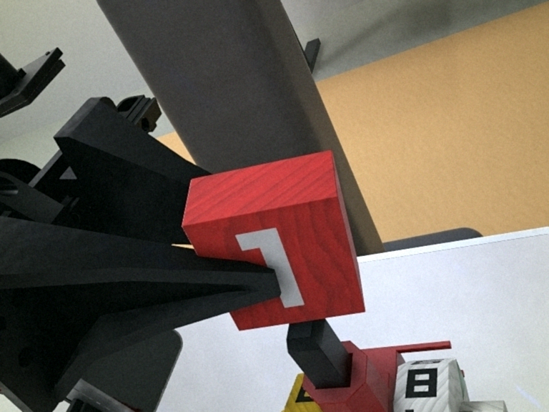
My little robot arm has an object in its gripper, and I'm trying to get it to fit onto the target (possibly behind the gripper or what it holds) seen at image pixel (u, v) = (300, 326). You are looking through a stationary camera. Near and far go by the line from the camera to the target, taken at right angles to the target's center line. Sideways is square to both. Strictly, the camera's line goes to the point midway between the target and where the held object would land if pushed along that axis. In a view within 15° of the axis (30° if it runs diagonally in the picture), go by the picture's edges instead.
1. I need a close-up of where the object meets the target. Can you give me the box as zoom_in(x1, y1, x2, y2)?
zoom_in(220, 220, 390, 390)
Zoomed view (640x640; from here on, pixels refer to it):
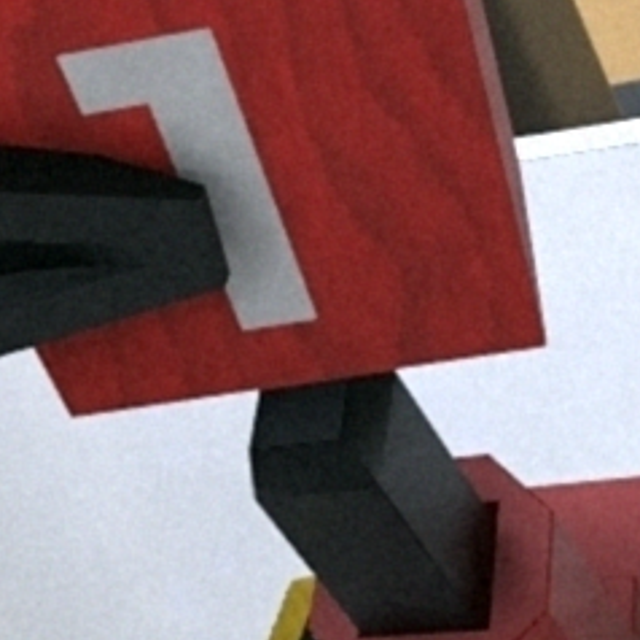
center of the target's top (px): [301, 402]
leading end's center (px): [300, 291]
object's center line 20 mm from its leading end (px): [243, 138]
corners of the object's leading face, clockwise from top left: [82, 240], [520, 167], [548, 349], [70, 420]
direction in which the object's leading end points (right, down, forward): [0.26, 0.72, 0.65]
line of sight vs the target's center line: 43°
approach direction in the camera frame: [0.44, 0.70, 0.57]
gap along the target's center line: 6.5 mm
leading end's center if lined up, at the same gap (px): [269, 358]
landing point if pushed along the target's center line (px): [330, 335]
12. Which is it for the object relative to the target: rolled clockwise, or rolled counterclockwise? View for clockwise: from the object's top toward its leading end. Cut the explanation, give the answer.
counterclockwise
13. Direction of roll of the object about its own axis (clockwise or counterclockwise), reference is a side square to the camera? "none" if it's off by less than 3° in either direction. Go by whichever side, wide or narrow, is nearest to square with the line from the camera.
clockwise
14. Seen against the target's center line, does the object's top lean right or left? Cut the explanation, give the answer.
right
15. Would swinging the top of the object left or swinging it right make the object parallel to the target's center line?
left
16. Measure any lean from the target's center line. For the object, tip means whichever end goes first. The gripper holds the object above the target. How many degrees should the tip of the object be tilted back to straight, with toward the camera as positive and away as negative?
+8°
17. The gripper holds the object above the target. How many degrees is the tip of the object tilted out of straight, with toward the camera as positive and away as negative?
-8°
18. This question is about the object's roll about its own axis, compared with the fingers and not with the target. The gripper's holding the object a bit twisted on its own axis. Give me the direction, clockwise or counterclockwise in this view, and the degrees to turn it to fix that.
Clockwise, 13°
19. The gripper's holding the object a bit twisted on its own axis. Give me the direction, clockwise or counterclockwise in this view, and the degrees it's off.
Counterclockwise, 13°
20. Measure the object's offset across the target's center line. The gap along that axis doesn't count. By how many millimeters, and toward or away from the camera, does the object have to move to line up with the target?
4.2 mm toward the camera.
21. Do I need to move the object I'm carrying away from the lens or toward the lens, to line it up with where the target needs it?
I need to move it toward the lens.
